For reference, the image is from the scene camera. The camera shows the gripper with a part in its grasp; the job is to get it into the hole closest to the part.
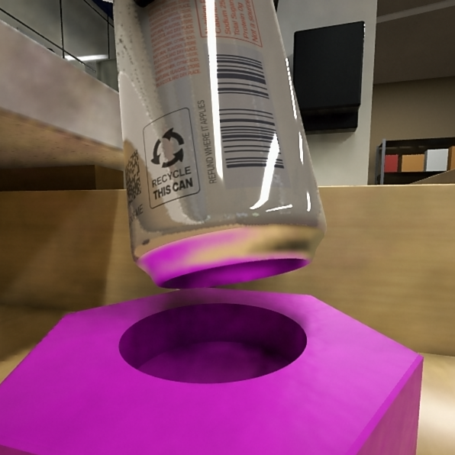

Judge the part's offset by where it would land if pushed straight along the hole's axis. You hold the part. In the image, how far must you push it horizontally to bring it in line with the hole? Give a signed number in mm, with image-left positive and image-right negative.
+6 mm
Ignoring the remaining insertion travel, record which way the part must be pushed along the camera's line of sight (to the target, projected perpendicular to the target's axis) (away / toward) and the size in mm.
Away, 6 mm
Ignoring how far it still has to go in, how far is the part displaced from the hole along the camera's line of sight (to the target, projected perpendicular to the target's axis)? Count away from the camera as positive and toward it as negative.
-6 mm
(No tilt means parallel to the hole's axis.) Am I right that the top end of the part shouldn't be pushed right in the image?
No
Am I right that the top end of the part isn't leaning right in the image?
Yes
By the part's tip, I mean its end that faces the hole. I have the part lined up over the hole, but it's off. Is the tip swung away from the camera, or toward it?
Toward the camera.
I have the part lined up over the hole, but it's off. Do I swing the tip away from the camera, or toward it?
Away from the camera.
